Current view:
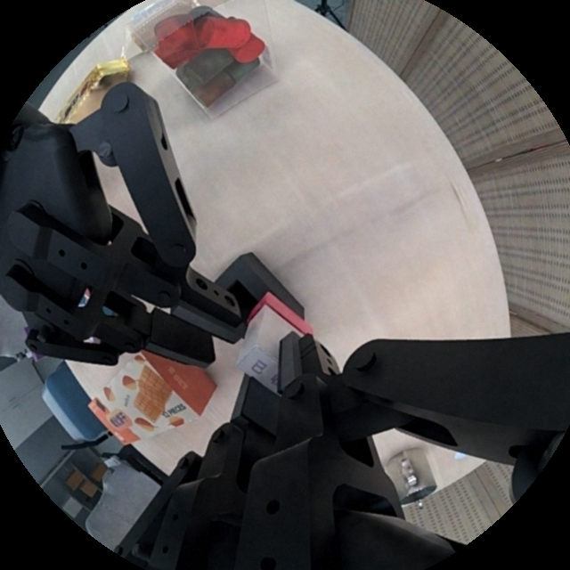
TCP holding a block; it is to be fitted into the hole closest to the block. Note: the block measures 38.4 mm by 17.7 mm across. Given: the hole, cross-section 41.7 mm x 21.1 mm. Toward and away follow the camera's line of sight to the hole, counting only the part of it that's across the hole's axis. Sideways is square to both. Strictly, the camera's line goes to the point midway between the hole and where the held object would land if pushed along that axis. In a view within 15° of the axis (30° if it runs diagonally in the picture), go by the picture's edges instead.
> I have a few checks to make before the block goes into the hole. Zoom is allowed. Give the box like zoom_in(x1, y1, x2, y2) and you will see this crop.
zoom_in(200, 220, 390, 410)
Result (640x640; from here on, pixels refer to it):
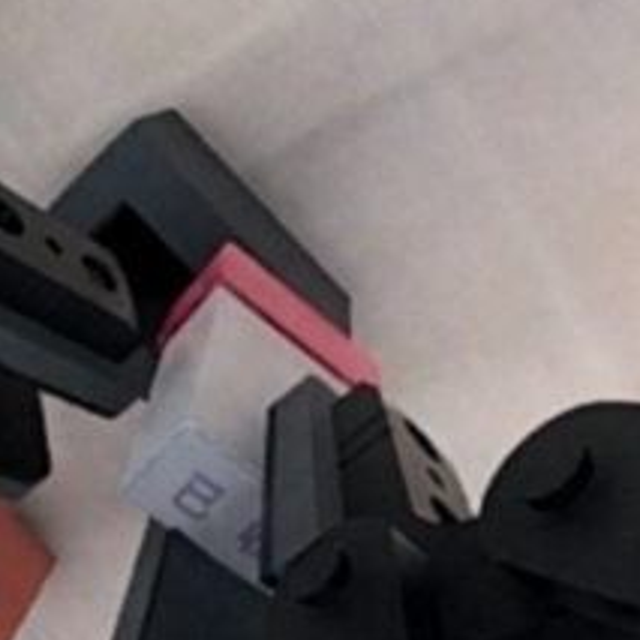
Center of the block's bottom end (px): (276, 336)
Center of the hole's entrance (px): (155, 297)
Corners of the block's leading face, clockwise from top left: (229, 240), (379, 362), (320, 423), (172, 307)
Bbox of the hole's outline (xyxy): [61, 197, 254, 390]
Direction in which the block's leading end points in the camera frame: [0.01, -0.21, 0.98]
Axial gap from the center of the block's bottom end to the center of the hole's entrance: 17.2 mm
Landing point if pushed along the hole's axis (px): (283, 307)
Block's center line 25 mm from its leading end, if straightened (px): (263, 391)
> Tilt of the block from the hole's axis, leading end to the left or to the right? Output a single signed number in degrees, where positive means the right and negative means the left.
-4
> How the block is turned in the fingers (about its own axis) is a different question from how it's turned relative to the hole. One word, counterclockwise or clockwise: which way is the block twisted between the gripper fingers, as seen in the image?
counterclockwise
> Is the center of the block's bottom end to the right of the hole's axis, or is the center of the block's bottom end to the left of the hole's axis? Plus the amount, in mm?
Right, 26.1 mm
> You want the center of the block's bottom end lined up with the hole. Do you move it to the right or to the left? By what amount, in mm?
Left, 26.1 mm
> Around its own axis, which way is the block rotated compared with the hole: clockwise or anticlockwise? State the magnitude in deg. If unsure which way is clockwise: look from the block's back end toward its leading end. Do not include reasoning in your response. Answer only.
Anticlockwise, 7°
